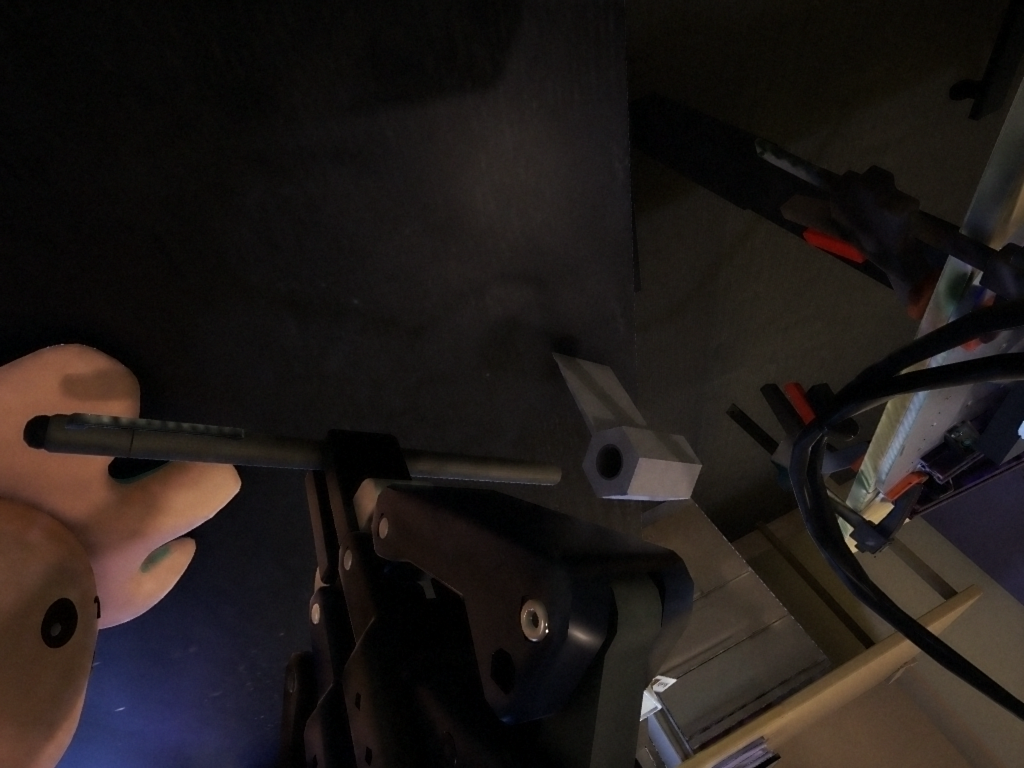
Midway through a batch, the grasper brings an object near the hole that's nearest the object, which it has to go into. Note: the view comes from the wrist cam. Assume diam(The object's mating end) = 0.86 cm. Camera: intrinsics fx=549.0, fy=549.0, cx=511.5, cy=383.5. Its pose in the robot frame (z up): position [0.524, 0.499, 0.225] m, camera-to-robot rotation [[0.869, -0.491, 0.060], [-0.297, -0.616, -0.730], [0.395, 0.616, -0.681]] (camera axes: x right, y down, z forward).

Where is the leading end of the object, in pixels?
(554, 473)

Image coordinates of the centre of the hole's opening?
(609, 462)

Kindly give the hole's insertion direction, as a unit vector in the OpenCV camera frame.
[0.78, 0.16, 0.60]

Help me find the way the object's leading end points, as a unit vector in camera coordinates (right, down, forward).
[0.79, 0.16, 0.60]

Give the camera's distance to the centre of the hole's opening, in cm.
23.6 cm

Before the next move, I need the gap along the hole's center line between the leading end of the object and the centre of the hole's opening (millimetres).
31.2 mm

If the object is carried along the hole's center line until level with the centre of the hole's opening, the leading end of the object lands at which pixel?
(610, 478)

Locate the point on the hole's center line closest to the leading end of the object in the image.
(554, 456)

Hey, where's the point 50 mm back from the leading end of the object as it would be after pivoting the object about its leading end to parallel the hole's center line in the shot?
(442, 464)

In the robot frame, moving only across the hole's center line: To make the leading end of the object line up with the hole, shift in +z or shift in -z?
-z

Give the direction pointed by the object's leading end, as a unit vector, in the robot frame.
[0.64, -0.77, 0.00]

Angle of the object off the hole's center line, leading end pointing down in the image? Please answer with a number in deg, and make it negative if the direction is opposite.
0

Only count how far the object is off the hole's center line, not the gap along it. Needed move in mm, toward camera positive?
-1.2 mm

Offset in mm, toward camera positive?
1.2 mm

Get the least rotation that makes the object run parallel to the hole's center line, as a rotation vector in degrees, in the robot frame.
[0, 0, 0]
